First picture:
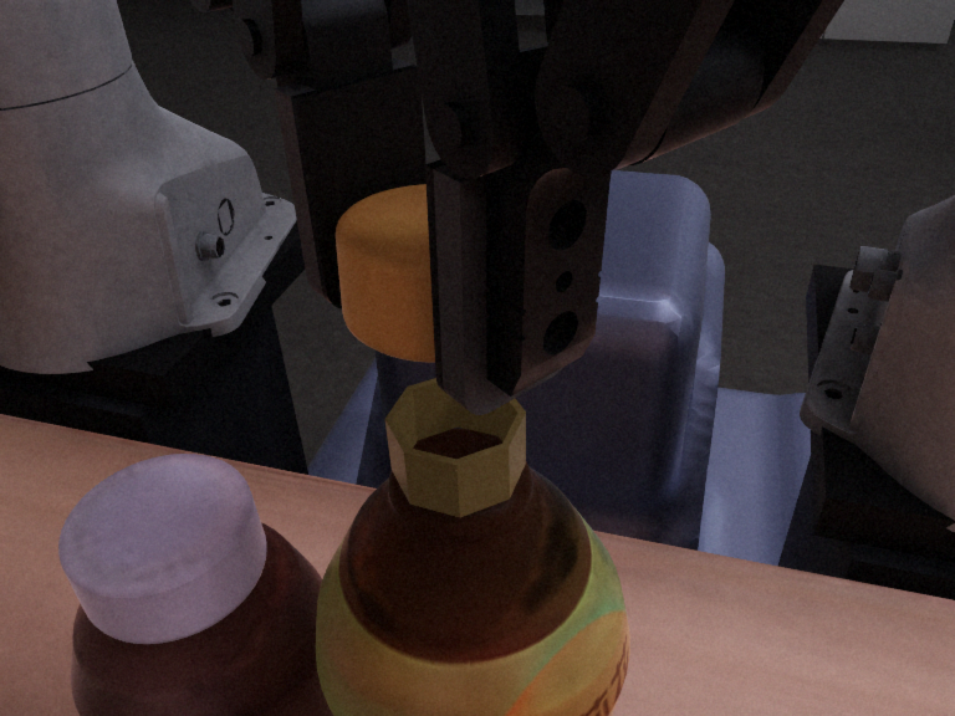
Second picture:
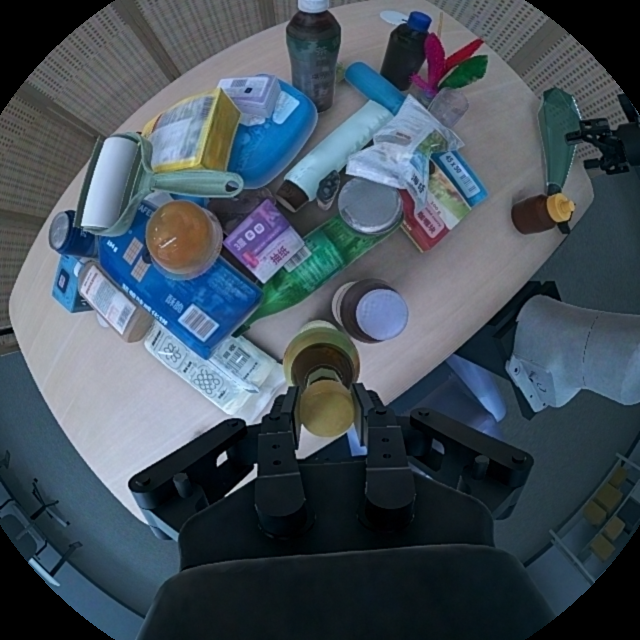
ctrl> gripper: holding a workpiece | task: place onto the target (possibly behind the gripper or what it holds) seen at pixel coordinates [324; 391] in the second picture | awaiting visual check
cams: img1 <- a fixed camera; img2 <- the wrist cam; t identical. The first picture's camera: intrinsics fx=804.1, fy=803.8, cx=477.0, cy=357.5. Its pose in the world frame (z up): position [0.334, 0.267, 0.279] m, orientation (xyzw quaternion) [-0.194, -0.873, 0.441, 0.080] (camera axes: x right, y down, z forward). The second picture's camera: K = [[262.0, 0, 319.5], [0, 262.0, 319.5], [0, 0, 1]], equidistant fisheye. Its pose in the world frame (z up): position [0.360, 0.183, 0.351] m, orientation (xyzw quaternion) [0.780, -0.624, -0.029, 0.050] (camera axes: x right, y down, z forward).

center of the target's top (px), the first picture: (455, 415)
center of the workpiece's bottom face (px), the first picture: (438, 311)
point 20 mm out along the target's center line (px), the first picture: (449, 325)
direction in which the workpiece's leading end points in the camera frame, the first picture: [-0.01, 0.82, 0.57]
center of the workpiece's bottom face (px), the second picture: (326, 402)
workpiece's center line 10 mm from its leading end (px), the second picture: (326, 410)
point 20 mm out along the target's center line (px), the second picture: (325, 403)
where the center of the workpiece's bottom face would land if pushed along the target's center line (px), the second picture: (324, 388)
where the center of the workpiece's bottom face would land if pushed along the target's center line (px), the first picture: (446, 419)
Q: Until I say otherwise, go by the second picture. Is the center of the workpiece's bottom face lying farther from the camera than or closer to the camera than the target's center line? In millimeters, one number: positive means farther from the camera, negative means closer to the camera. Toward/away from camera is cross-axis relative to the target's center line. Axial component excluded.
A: -2
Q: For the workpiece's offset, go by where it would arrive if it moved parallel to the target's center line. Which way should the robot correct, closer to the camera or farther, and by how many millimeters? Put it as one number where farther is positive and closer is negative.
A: +2 mm
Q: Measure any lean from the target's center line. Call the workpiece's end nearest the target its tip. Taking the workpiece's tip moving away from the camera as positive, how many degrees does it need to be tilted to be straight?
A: 3°
